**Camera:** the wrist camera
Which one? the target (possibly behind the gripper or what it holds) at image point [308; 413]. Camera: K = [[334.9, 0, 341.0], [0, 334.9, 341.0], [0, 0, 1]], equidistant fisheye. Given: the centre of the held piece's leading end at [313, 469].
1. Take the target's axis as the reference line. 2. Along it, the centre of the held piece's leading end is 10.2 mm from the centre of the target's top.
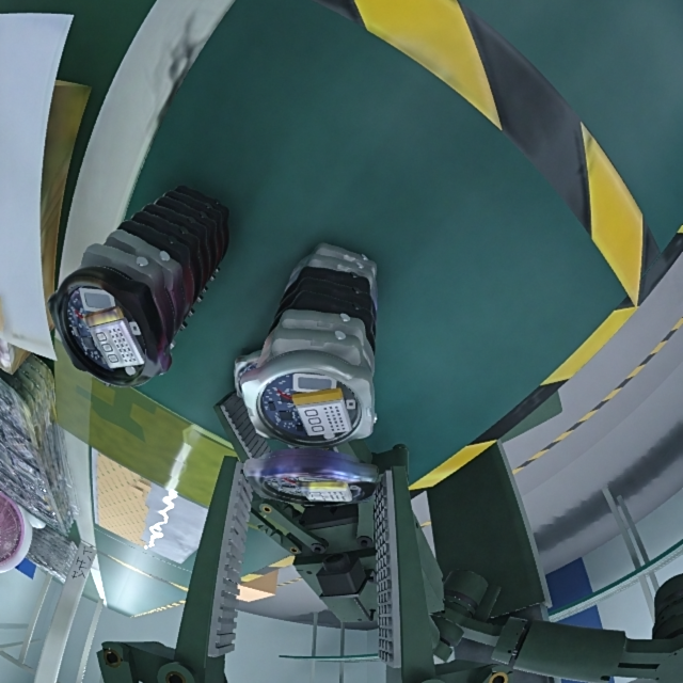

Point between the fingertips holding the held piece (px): [313, 478]
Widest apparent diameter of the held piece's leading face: 115 px
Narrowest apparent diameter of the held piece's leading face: 38 px
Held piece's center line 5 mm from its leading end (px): [312, 481]
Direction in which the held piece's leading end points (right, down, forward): [0.02, -0.75, 0.67]
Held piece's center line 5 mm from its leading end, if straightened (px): [312, 480]
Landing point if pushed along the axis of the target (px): [315, 448]
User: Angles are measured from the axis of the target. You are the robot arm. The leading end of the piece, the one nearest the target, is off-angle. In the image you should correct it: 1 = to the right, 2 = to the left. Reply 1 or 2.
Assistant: 1
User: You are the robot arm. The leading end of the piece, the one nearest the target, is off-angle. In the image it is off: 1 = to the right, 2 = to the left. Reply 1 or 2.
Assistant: 2
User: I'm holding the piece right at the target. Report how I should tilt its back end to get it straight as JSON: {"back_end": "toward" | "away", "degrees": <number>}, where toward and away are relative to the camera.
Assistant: {"back_end": "toward", "degrees": 15}
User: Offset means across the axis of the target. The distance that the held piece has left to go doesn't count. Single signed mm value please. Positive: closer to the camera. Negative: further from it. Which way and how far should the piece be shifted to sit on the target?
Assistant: 19.3
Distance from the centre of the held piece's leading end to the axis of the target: 19.7 mm
